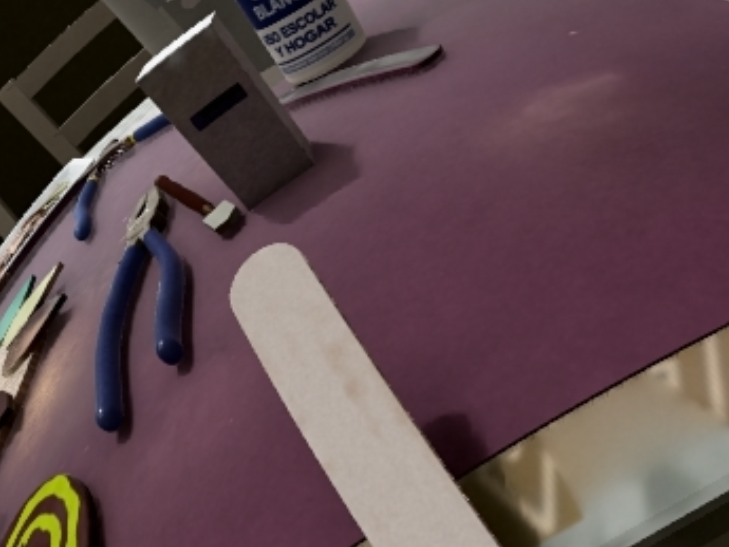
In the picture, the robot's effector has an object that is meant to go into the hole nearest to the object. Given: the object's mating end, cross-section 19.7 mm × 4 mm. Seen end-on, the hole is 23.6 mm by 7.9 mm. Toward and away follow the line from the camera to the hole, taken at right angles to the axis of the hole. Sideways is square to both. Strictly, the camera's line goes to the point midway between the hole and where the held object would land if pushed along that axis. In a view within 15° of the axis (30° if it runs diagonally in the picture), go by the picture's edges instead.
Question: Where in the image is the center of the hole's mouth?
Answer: (218, 106)
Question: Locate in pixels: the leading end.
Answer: (255, 259)
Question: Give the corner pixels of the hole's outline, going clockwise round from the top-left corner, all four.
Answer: (190, 118), (236, 83), (246, 96), (201, 130)
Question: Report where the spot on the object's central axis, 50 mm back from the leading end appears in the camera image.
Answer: (350, 417)
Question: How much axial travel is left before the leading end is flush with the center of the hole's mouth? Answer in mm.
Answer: Can't tell exactly at this size: about 138 to 169 mm. A closer look would help.
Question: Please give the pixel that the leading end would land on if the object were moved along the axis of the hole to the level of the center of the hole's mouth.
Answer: (248, 86)
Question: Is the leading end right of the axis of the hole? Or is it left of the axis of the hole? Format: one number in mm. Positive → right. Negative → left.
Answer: 12.4
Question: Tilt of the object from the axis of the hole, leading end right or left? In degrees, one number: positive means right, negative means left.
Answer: -18
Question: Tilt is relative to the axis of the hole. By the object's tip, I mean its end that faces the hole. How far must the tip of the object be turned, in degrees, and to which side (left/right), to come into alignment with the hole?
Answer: 18 degrees, right
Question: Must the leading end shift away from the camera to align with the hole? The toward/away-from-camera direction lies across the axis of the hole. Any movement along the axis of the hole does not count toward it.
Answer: Yes
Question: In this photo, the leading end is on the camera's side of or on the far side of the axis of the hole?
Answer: Camera's side
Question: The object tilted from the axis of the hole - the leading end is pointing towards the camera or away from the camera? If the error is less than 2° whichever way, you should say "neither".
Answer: Towards
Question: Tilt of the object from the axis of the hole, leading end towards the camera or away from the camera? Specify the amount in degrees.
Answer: Towards, 13°
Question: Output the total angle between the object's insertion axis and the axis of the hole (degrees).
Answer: 22°
